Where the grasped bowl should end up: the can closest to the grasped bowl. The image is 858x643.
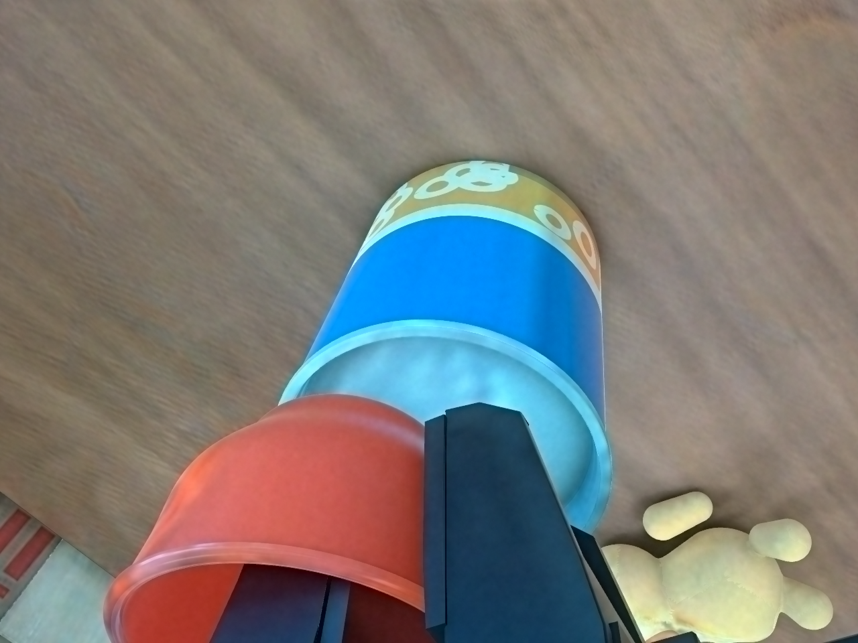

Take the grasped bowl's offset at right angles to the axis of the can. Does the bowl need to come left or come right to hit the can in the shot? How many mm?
Right, 13.9 mm

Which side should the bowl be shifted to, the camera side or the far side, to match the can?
The far side, 23.6 mm.

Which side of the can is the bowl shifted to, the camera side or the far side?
The camera side, 23.6 mm.

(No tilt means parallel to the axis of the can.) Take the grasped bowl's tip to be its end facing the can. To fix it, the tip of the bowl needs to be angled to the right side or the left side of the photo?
It needs to be angled to the right side.

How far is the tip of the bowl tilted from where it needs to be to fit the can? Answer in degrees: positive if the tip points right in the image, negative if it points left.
-4°

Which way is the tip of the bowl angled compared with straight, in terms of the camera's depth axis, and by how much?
Toward the camera, 9°

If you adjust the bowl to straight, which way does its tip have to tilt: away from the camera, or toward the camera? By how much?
Away from the camera, 9 degrees
